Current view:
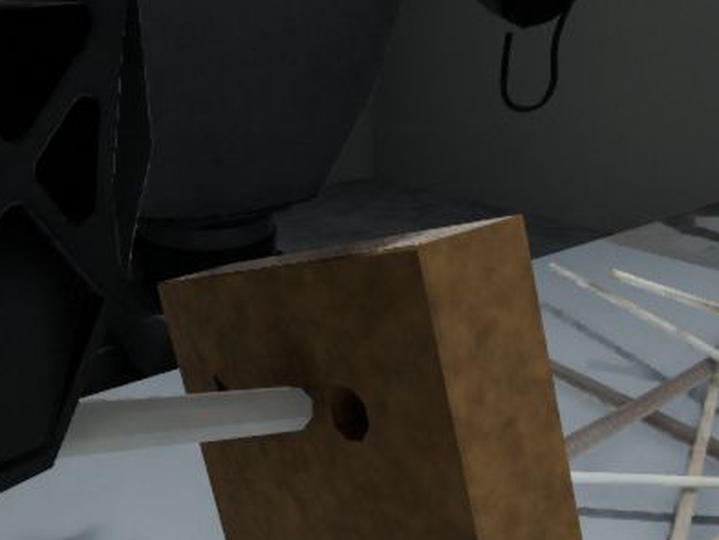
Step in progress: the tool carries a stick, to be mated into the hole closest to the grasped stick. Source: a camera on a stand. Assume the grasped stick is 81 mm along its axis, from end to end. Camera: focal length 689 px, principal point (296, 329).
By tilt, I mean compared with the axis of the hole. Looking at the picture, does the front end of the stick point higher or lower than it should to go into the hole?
lower
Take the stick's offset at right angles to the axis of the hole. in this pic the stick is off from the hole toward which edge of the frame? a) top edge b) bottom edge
a
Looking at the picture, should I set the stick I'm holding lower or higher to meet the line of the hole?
lower
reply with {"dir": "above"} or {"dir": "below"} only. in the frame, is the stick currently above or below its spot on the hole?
{"dir": "above"}
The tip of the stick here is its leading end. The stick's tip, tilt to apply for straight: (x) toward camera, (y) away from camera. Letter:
x
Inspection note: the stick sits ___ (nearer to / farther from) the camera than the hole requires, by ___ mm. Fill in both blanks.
Farther from, 9.6 mm
